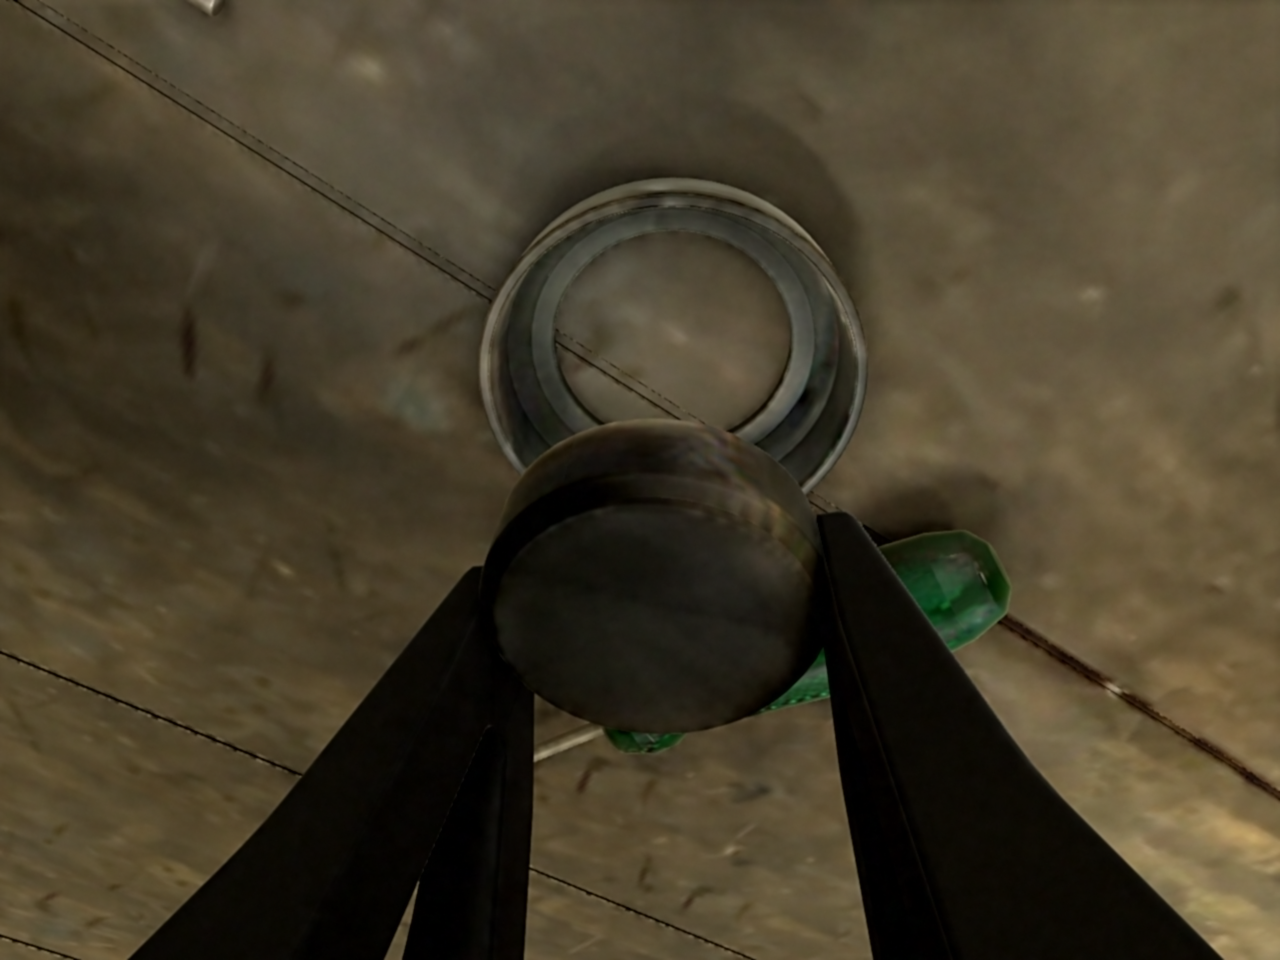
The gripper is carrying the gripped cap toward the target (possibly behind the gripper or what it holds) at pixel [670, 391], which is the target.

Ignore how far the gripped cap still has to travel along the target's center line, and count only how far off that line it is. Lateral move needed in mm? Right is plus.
1.0 mm

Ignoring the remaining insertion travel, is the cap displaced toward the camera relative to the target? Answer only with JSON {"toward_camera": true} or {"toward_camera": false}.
{"toward_camera": true}
